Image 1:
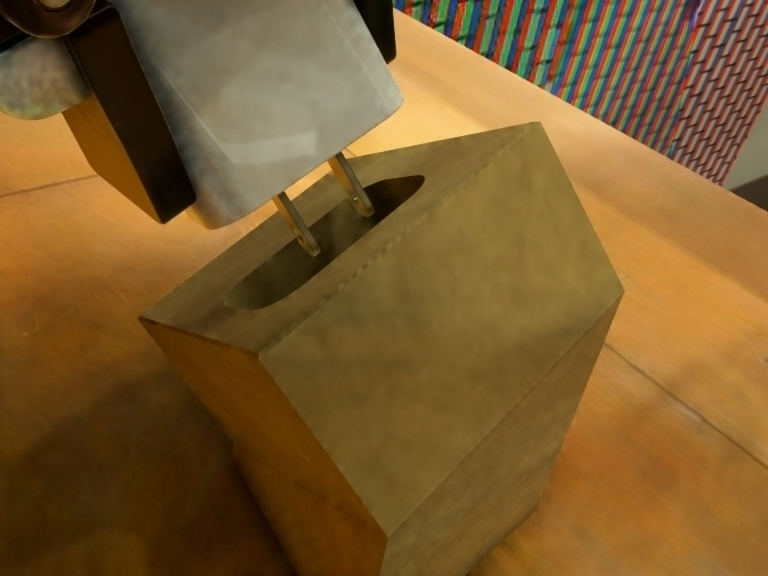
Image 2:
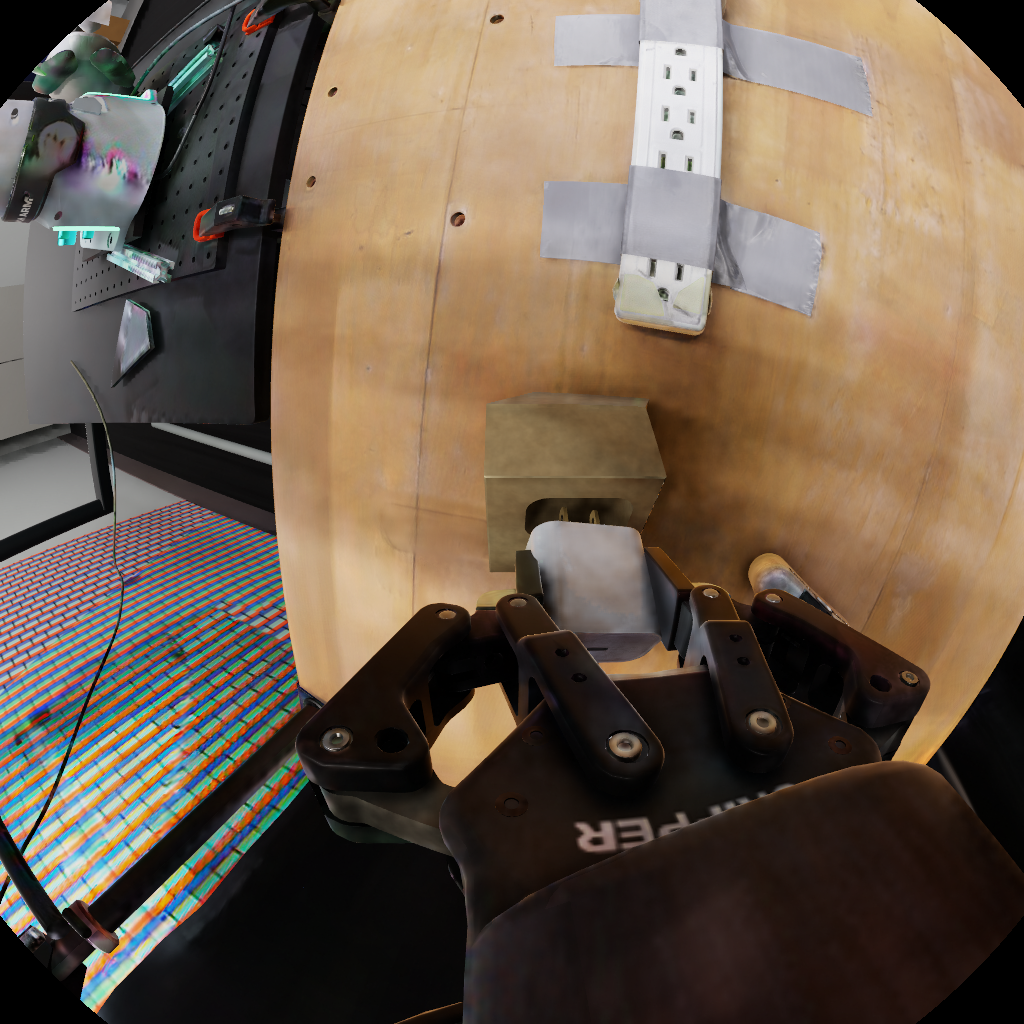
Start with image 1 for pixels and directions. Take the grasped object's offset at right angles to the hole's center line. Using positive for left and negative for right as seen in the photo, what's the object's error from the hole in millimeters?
-3.4 mm
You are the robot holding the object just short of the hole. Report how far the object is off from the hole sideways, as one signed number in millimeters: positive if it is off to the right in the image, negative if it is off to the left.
+3.4 mm
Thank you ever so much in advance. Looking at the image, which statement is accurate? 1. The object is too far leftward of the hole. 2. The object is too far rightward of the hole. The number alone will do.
2
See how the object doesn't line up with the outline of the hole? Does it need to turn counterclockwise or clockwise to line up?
counterclockwise
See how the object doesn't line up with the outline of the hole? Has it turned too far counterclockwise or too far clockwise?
clockwise
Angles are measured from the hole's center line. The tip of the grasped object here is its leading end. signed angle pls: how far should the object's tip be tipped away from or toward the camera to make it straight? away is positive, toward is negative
-3°
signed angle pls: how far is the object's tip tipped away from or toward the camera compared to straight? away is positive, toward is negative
+3°
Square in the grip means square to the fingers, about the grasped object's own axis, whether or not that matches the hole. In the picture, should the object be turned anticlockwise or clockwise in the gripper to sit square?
anticlockwise
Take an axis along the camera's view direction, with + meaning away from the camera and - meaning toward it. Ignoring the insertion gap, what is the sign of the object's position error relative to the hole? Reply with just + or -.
-
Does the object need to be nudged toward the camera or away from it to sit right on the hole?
Away from it
